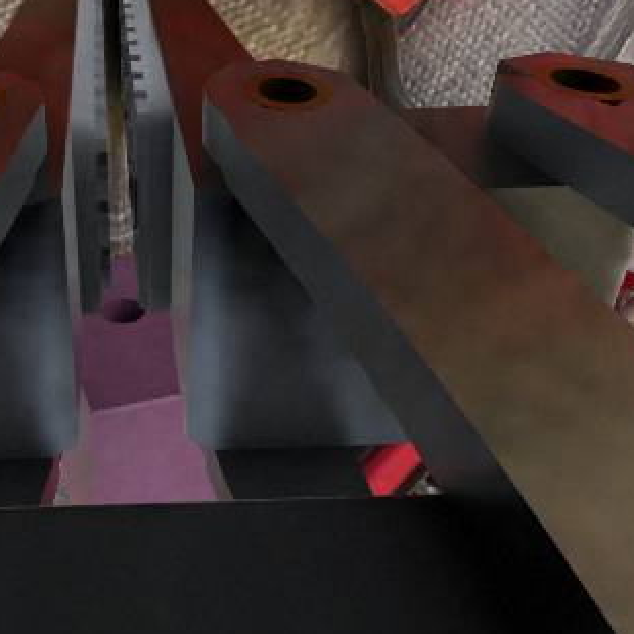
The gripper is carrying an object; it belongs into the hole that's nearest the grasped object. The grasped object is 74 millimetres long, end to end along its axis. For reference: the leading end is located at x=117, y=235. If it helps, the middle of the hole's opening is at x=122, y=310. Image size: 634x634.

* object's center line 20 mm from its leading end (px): x=114, y=129
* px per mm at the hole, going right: 5.1
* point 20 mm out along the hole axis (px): x=120, y=216
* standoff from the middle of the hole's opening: 20.4 mm
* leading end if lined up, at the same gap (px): x=120, y=214
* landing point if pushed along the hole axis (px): x=120, y=336

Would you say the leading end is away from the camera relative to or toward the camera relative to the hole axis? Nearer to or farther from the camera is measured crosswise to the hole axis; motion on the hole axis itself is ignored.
toward

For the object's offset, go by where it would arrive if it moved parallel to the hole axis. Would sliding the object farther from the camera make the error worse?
No

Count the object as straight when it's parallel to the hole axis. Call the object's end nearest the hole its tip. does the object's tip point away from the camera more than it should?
yes
